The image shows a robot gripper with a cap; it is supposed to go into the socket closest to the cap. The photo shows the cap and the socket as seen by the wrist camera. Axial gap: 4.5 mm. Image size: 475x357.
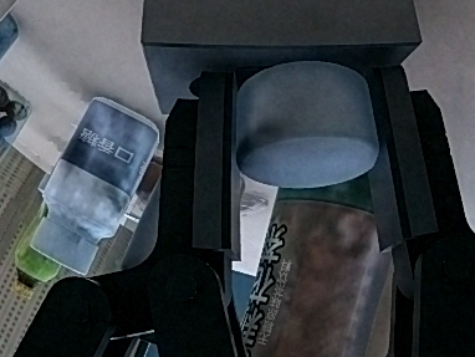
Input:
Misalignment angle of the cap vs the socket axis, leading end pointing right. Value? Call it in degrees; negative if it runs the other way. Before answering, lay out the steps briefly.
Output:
Leading end at (303, 96)
10 mm back along its center line: (306, 135)
If it were straight, that would be at (307, 139)
The difference has a component of 1.1 px left
At about 4.7 px/mm, that's 1.1 / 4.7 = 0.2 mm
Its tail end leans asin(0.2 / 10) = 1° that way, so its leading end points right
Answer: 1
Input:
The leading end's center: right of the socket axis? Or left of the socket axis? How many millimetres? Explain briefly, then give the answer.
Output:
Leading end at (303, 96), socket at (259, 88)
Gap along the axis ≈ 4.5 mm
Pushed straight in, it lands at (301, 77)
Its miss has a component of 42.7 px right
Scale that way ≈ 4.31 px/mm
Offset = 42.7 / 4.31 = 9.9 mm
Answer: right, 9.9 mm
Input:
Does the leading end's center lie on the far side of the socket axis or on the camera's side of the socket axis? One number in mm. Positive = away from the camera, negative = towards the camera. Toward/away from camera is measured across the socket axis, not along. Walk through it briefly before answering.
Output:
Leading end at (303, 96), socket at (259, 88)
Gap along the axis ≈ 4.5 mm
Pushed straight in, it lands at (301, 77)
Its miss has a component of 8.6 px towards the camera
Scale that way ≈ 1.25 px/mm
Offset = 8.6 / 1.25 = 6.9 mm
Answer: -6.9
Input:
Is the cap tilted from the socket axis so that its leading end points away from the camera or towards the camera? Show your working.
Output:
If it were straight, the cap would be seen about 74° from end-on
It's seen about 59° from end-on
Its tail end leans 74 - 59 = 15° towards the camera, so its leading end points away from the camera
Answer: away
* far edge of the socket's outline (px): (263, 106)
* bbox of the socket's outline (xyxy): [189, 65, 329, 106]
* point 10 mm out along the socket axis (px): (262, 129)
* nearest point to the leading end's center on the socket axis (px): (260, 106)
